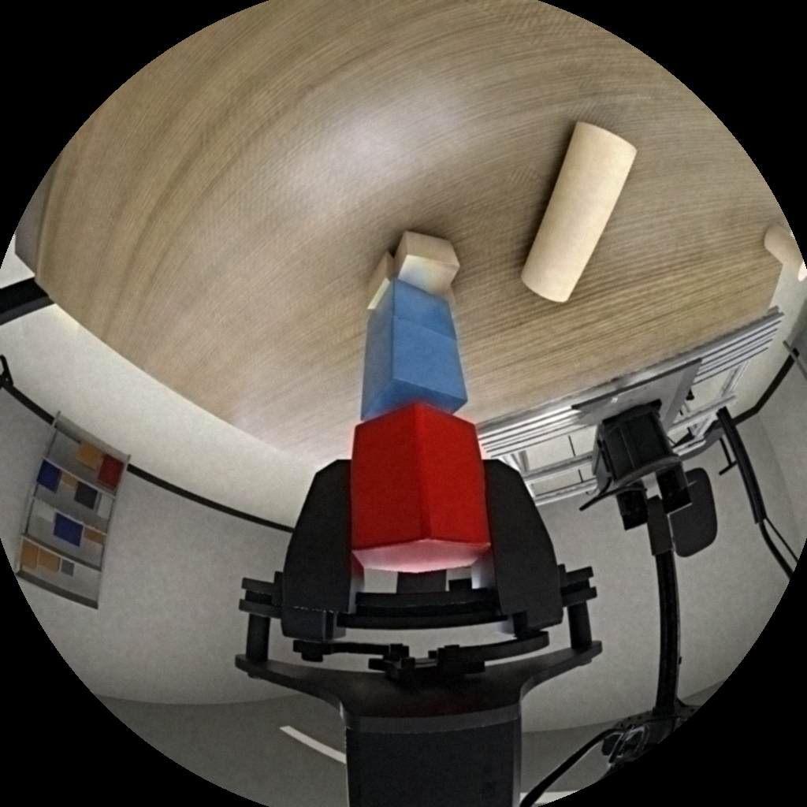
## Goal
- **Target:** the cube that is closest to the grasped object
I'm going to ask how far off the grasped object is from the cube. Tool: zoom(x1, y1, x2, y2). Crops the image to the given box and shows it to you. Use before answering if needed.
zoom(300, 290, 620, 610)
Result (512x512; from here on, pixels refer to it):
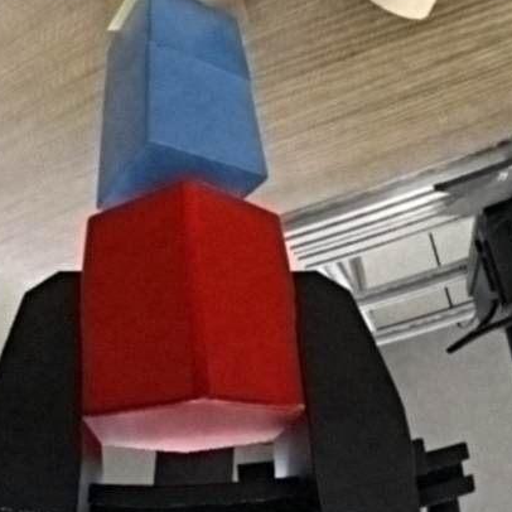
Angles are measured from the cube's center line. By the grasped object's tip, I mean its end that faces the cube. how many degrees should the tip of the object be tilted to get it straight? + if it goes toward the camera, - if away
+6.9°
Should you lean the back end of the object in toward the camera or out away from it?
away
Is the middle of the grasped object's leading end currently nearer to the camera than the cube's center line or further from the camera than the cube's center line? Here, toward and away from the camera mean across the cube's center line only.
further
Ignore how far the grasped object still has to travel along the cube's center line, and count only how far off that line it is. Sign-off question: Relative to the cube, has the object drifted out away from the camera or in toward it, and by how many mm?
Out away from the camera, 2 mm
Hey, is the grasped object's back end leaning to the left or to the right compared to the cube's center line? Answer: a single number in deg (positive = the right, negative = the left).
-0.4
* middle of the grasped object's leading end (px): [183, 246]
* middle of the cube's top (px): [179, 196]
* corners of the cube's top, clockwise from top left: [146, 139], [272, 178], [203, 237], [93, 212]
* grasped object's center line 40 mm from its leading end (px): [190, 430]
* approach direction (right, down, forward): [-0.02, -0.82, 0.58]
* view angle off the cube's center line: 56.7°
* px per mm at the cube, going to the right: 4.4
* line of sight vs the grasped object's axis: 56.0°
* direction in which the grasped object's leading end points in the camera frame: [-0.01, -0.74, 0.67]
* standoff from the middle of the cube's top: 12 mm
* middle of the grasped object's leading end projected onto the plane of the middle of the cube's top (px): [181, 200]
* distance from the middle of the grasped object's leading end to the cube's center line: 2 mm
